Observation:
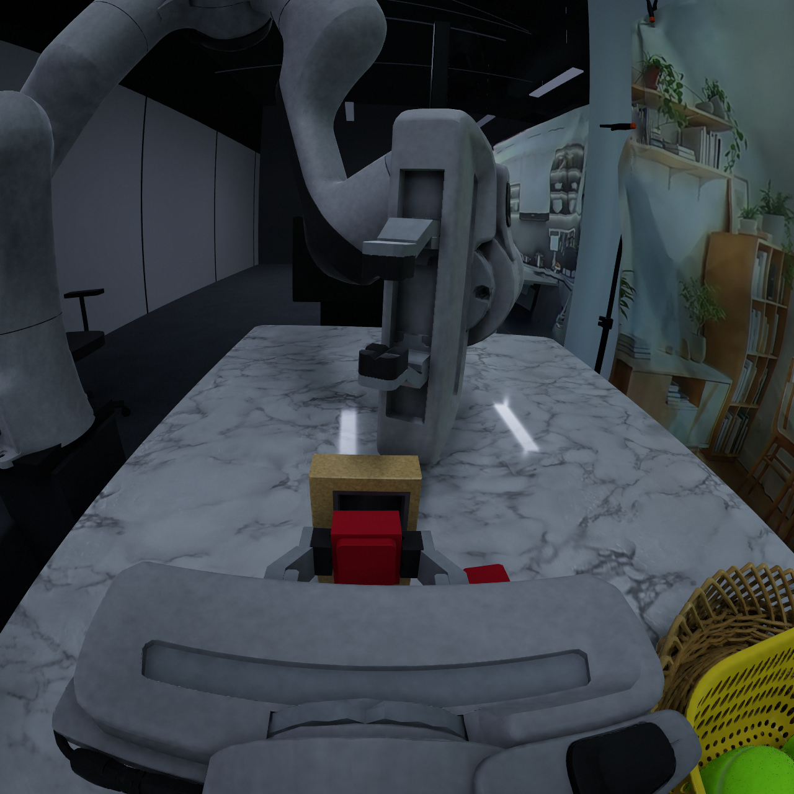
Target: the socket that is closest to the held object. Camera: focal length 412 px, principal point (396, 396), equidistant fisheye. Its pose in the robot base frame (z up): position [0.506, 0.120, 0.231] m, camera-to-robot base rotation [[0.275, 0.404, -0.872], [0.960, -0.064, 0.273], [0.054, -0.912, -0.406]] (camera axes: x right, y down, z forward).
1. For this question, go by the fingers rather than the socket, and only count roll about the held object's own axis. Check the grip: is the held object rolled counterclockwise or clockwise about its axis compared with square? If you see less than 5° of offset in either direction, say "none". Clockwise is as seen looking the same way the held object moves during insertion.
none
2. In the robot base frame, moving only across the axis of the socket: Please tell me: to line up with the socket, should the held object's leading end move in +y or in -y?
+y
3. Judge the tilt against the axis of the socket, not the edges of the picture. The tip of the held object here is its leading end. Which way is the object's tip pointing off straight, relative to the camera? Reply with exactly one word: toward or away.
away
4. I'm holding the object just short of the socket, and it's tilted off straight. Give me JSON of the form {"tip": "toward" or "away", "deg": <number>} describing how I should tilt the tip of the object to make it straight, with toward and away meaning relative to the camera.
{"tip": "toward", "deg": 6}
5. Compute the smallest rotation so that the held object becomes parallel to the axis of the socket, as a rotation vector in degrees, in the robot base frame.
[1, 6, 0]
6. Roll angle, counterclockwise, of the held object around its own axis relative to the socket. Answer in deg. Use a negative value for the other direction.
+1
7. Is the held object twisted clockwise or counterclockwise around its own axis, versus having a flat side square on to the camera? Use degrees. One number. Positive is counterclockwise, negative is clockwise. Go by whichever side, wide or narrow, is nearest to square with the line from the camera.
0
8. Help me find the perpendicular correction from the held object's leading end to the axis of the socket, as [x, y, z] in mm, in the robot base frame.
[0.5, 2.3, -0.2]
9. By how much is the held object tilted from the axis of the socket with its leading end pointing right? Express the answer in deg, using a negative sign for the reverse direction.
0
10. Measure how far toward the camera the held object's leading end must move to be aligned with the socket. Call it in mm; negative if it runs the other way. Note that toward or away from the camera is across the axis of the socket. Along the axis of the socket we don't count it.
-0.3
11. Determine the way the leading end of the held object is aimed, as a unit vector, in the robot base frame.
[-0.97, 0.22, -0.11]
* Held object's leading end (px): (366, 536)
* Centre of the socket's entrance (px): (370, 520)
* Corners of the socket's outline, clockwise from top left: (337, 494), (405, 495), (401, 543), (339, 542)
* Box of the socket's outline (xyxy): [337, 494, 405, 543]
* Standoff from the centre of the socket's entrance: 12.4 mm
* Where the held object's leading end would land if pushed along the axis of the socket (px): (366, 520)
